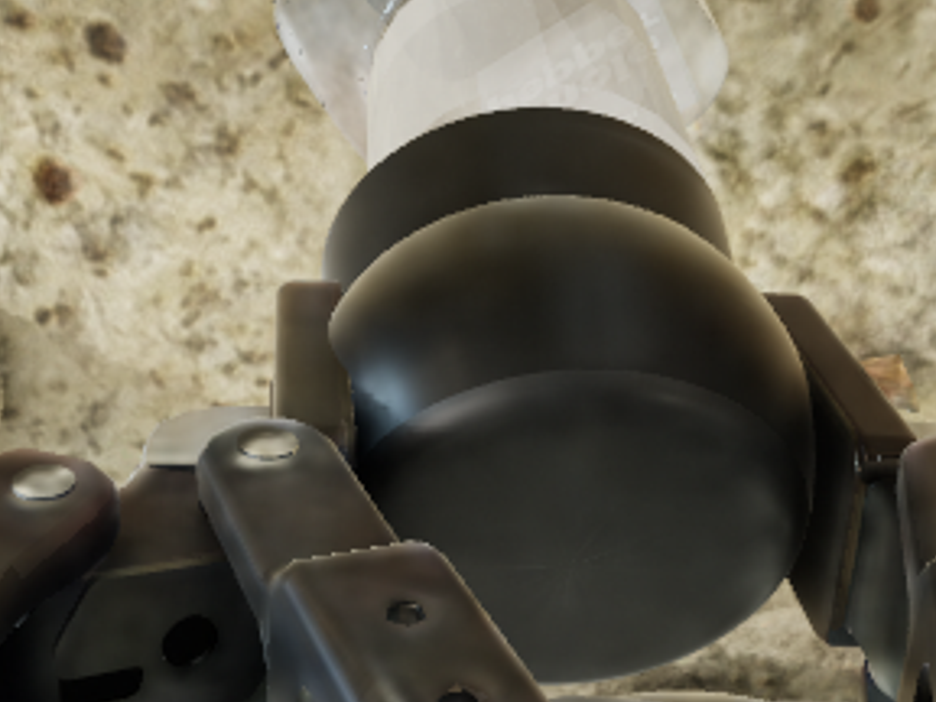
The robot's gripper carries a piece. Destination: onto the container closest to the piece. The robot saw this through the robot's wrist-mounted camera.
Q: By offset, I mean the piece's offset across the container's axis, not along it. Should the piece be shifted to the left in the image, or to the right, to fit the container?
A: It should be shifted to the right.
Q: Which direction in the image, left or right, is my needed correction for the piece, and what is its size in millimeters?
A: Right, 2.8 mm
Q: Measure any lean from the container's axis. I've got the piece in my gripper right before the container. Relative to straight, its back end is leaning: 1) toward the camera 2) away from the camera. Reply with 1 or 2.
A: 2
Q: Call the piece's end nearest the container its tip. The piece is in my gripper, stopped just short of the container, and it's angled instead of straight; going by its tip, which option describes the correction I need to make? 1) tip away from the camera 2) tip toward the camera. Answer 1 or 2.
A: 1
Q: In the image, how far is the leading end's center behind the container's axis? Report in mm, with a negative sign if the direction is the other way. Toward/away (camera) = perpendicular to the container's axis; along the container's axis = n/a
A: 0.1
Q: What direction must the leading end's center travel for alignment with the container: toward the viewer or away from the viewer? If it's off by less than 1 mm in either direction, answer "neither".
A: neither
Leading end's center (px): [522, 269]
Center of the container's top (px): [540, 238]
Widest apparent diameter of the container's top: 348 px
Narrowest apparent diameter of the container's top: 292 px
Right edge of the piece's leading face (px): [725, 236]
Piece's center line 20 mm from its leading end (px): [541, 390]
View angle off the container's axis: 31.9°
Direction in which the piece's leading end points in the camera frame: [0.00, -0.62, 0.78]
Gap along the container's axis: 6.1 mm
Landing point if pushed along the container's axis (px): [517, 242]
